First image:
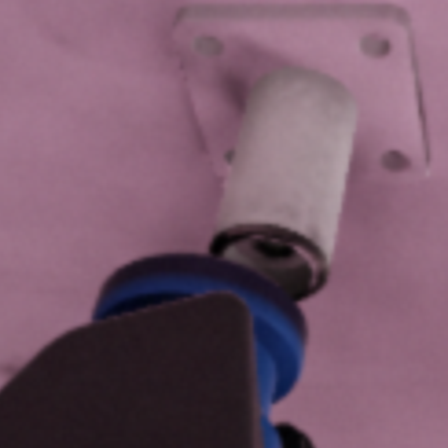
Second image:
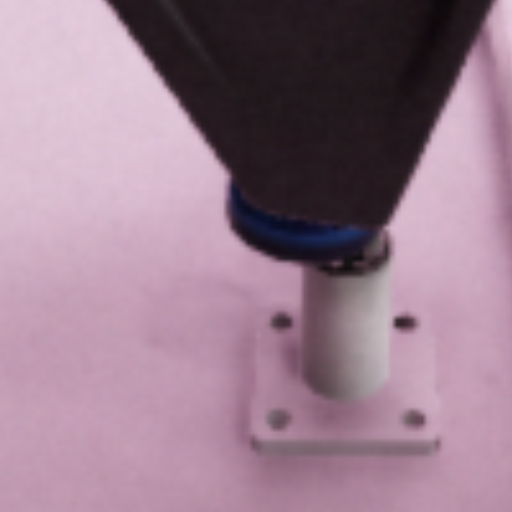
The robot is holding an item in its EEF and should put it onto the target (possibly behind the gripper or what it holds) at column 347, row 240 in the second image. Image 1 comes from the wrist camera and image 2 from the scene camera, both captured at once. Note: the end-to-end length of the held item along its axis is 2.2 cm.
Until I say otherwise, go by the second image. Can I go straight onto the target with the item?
Not yet. Move the item 3.9 mm right and 0.8 mm away from the camera. Then push it straight on.
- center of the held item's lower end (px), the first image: (203, 315)
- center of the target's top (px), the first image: (267, 268)
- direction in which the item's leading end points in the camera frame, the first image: [0.14, -0.68, 0.72]
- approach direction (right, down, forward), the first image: [0.17, -0.69, 0.70]
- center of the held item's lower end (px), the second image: (305, 214)
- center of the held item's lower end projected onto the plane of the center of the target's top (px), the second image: (304, 246)
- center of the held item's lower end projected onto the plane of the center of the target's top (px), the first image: (213, 273)
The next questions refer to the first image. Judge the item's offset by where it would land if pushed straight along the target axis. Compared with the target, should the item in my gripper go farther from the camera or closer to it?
It should go closer to the camera.
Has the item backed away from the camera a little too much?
Yes
